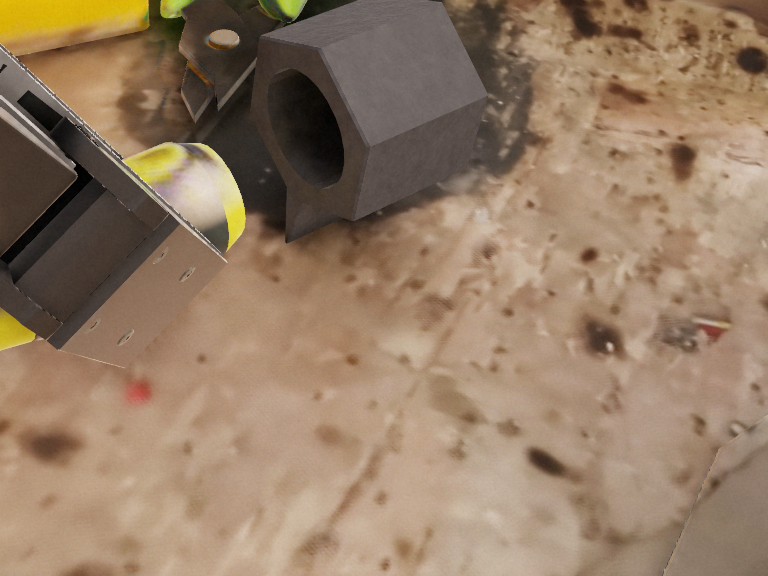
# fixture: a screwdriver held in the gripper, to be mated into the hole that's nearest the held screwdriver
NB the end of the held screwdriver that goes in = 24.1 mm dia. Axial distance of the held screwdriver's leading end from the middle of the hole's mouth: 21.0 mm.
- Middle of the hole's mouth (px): (304, 129)
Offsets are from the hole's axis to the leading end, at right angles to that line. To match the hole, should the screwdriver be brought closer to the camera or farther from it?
Closer
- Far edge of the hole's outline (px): (276, 141)
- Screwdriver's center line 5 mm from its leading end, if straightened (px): (200, 197)
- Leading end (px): (222, 187)
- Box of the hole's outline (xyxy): [267, 67, 344, 189]
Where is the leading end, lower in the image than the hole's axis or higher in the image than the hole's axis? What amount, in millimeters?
4.2 mm lower
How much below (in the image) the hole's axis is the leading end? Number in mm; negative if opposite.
4.2
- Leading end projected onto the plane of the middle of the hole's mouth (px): (311, 149)
